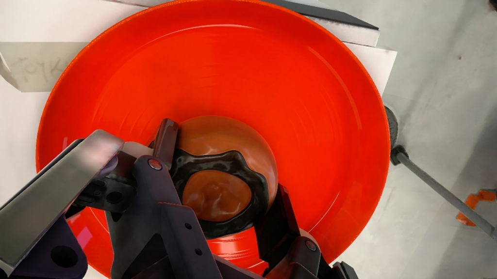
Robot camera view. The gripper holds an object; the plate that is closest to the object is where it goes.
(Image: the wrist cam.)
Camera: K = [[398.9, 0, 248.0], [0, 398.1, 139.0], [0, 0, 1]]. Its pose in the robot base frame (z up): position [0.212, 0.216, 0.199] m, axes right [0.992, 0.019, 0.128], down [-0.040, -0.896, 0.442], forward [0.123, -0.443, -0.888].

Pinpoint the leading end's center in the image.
[213, 169]

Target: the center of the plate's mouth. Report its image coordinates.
[220, 180]

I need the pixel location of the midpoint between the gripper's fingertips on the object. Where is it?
[218, 161]

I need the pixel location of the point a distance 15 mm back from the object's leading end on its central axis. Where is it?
[215, 186]

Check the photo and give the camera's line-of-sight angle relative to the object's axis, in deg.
31

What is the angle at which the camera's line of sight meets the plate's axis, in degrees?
32

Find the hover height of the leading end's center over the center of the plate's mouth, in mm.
7

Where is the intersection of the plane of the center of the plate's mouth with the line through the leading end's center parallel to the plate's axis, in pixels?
[212, 162]

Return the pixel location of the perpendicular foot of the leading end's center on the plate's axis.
[221, 187]

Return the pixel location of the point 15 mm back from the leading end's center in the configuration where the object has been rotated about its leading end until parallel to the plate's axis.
[214, 186]

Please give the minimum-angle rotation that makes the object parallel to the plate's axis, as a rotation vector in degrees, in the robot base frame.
[0, 0, 0]

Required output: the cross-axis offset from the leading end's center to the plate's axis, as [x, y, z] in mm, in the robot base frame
[4.1, -10.9, 0.0]

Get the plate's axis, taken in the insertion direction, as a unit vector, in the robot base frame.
[0.00, 0.00, -1.00]

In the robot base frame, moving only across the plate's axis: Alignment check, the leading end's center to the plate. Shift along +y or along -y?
-y

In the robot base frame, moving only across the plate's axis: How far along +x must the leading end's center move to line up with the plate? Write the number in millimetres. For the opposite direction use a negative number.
4

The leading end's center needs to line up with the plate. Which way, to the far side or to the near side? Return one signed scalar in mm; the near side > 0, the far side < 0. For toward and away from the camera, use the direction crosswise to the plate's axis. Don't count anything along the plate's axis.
-11

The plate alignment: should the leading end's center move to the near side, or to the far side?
Far side
